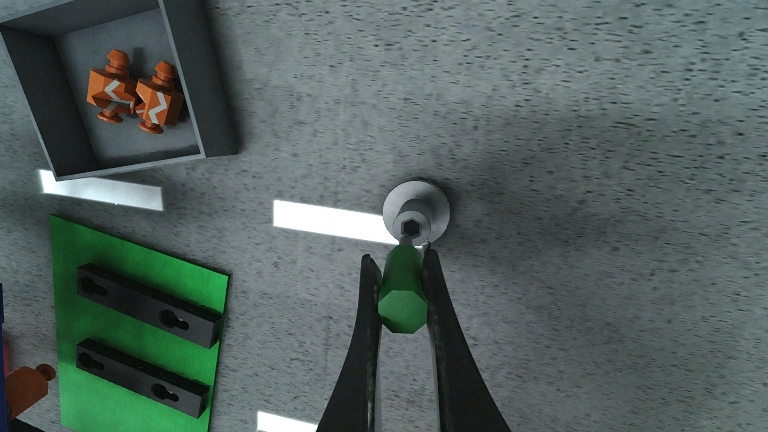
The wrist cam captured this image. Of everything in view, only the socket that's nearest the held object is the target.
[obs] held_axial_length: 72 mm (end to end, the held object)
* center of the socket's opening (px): [411, 228]
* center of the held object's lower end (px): [406, 237]
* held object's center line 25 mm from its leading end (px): [405, 255]
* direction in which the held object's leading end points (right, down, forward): [0.08, -0.27, 0.96]
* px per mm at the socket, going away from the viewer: 1.7
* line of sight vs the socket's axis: 17.7 degrees
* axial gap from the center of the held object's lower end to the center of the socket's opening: 11.3 mm
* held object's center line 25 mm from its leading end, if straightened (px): [400, 254]
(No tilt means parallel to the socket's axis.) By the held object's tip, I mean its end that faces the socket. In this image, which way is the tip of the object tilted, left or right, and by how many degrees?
Left, 4.9 degrees
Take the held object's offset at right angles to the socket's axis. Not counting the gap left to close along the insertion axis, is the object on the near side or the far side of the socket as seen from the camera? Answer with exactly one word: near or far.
far
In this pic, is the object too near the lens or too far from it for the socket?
Too far
